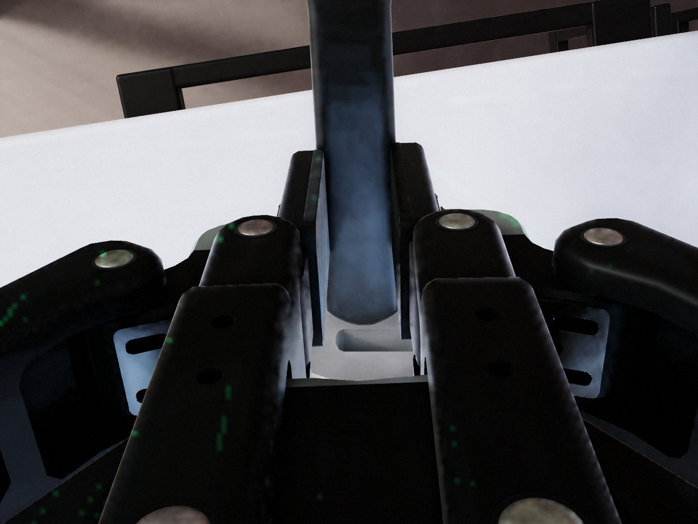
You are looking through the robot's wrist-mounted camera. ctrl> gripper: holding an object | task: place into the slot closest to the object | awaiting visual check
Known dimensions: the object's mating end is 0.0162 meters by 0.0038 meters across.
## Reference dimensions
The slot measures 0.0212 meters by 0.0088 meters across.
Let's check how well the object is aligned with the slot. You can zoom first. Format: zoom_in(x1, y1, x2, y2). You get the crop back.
zoom_in(140, 70, 470, 400)
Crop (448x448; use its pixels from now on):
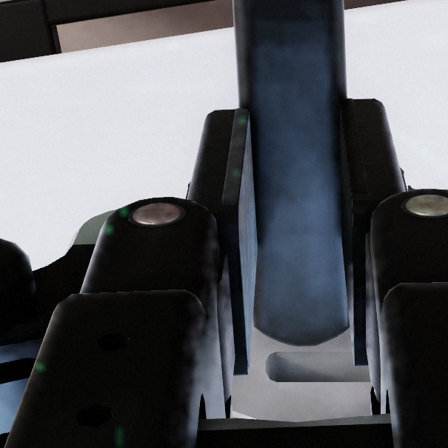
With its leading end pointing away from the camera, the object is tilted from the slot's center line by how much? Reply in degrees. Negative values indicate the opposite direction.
2
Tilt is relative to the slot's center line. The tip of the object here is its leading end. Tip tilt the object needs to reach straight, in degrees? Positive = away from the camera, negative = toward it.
-2°
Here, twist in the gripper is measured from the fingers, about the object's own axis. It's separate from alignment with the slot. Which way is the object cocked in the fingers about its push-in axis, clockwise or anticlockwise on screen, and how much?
clockwise, 2°
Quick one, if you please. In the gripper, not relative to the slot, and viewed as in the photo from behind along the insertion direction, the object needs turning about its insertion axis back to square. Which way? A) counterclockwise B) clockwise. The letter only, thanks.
A
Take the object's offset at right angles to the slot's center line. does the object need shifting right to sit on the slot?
yes
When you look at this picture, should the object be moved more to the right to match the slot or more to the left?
right
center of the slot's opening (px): x=331, y=366
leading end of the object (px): x=304, y=343
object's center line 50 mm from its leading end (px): x=291, y=35
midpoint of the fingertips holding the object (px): x=296, y=167
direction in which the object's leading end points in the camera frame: [0.05, 0.87, 0.48]
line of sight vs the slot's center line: 56 deg
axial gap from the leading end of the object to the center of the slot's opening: 4.0 mm
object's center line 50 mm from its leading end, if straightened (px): x=310, y=32
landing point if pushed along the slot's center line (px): x=303, y=364
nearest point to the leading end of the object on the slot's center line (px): x=332, y=345
